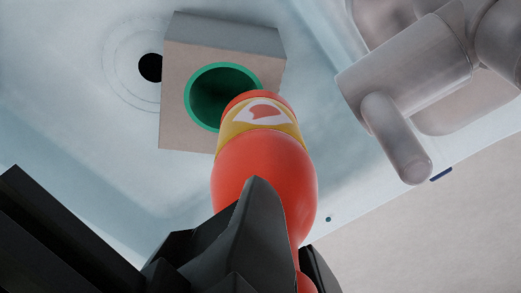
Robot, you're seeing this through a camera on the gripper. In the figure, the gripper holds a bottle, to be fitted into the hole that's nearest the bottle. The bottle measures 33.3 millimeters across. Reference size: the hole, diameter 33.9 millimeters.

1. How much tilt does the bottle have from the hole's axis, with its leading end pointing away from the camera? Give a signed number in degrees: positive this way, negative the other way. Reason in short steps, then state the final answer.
If it were straight, the bottle would be seen about 32° from end-on
It's seen about 20° from end-on
Its tail end leans 32 - 20 = 12° towards the camera, so its leading end points away from the camera
Answer: +12
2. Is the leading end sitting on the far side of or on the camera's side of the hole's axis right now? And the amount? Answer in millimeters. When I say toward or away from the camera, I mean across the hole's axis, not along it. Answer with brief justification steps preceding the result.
Leading end at (258, 125), hole at (224, 99)
Gap along the axis ≈ 21.6 mm
Pushed straight in, it lands at (255, 101)
Its miss has a component of 3.4 px away from the camera
Scale that way ≈ 1.83 px/mm
Offset = 3.4 / 1.83 = 1.9 mm
Answer: 1.9 mm to the far side
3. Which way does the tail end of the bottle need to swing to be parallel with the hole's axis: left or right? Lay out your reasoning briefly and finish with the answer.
Leading end at (258, 125)
30 mm back along its center line: (260, 153)
If it were straight, that would be at (263, 167)
The difference has a component of 2.4 px left
At about 2.68 px/mm, that's 2.4 / 2.68 = 0.9 mm
Its tail end leans asin(0.9 / 30) = 2° that way, so its leading end points right
Answer: Right
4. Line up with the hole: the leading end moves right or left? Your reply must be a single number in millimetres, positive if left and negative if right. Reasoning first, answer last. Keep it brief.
Leading end at (258, 125), hole at (224, 99)
Gap along the axis ≈ 21.6 mm
Pushed straight in, it lands at (255, 101)
Its miss has a component of 30.9 px right
Scale that way ≈ 2.07 px/mm
Offset = 30.9 / 2.07 = 14.9 mm
Answer: +14.9
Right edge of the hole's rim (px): (259, 98)
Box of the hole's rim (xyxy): [188, 67, 259, 129]
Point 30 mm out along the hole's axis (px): (224, 134)
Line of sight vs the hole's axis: 28°
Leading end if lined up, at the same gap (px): (224, 123)
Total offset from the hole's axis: 15.0 mm
